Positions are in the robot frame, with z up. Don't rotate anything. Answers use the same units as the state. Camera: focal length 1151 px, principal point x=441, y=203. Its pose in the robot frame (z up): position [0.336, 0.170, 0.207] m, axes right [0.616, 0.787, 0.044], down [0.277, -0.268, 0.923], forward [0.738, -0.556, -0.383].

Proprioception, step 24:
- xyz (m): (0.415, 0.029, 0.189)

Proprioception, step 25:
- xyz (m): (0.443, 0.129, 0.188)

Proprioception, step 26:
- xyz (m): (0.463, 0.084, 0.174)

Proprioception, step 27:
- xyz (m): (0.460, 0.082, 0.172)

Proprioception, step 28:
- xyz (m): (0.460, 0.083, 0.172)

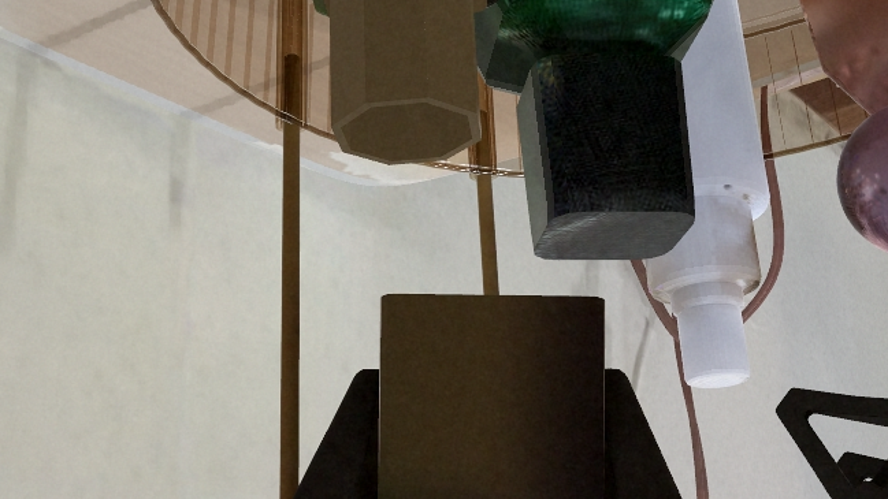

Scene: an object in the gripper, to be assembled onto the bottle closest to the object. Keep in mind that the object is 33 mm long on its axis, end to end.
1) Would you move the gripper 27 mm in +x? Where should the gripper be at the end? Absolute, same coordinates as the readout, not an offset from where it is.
(0.487, 0.083, 0.172)
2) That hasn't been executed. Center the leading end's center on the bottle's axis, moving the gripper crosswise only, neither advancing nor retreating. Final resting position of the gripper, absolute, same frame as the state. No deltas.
(0.461, 0.069, 0.172)
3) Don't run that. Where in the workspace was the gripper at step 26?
(0.463, 0.084, 0.174)
